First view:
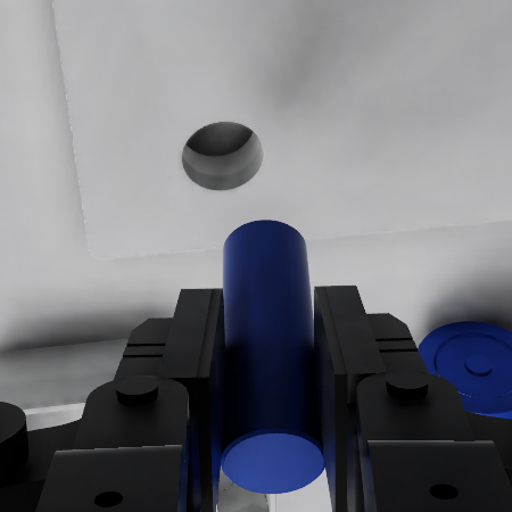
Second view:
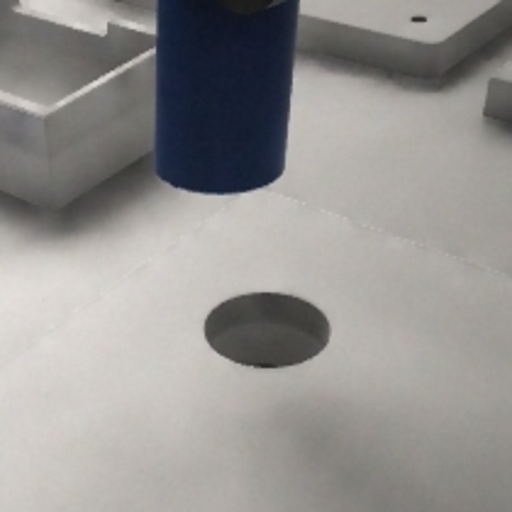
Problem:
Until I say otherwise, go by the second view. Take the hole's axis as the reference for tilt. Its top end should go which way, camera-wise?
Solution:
Toward the camera.
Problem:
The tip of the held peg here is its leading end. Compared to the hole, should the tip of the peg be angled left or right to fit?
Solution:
Right.
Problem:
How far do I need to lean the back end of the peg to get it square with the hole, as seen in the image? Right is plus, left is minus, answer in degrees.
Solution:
-2°
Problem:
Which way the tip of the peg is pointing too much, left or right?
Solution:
It points too much to the left.
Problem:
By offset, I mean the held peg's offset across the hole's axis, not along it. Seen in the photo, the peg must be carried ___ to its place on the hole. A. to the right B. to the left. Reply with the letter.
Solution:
A
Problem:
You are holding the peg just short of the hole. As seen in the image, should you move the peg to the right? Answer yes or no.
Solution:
Yes
